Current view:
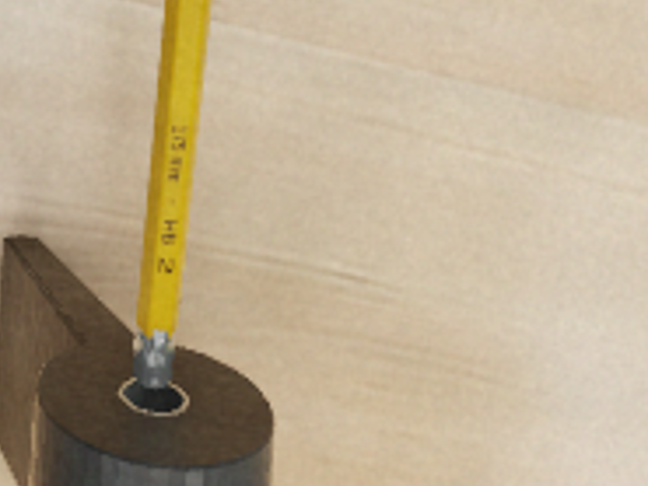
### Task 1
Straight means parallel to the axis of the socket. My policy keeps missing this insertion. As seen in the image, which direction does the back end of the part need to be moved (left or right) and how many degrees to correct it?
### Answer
Left, 2 degrees

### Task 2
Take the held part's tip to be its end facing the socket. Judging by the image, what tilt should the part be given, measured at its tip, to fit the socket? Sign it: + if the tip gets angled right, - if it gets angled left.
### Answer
2°

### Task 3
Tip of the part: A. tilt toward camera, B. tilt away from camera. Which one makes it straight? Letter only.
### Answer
A
